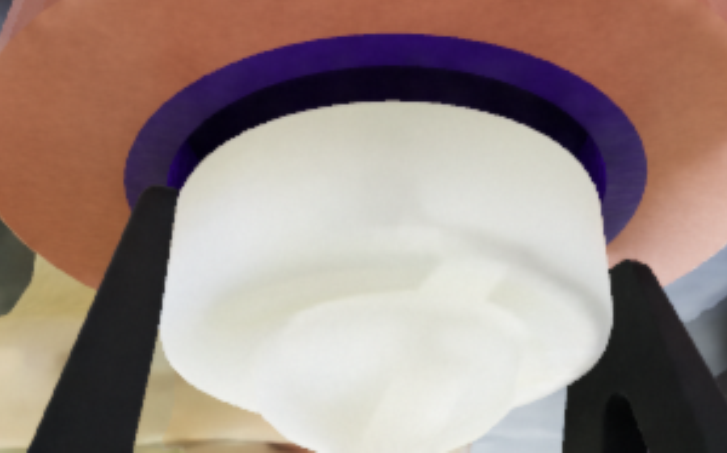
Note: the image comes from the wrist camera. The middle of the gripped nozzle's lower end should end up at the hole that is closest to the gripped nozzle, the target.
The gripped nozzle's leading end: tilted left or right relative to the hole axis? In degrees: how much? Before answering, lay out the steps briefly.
Leading end at (389, 221)
20 mm back along its center line: (387, 383)
If it were straight, that would be at (386, 383)
The difference has a component of 1.0 px right
At about 8.82 px/mm, that's 1.0 / 8.82 = 0.1 mm
Its rear end leans asin(0.1 / 20) = 0° that way
=> 0°
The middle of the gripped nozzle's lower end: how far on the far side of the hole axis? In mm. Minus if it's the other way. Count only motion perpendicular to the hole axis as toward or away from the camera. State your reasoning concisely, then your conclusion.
Leading end at (389, 221), hole at (389, 204)
Gap along the axis ≈ 1.0 mm
Pushed straight in, it lands at (389, 214)
Its miss has a component of 9.9 px away from the camera
Scale that way ≈ 3.83 px/mm
Offset = 9.9 / 3.83 = 2.6 mm
=> 2.6
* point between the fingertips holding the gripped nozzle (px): (402, 244)
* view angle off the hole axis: 61°
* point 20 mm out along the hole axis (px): (387, 366)
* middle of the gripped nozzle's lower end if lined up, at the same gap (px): (389, 211)
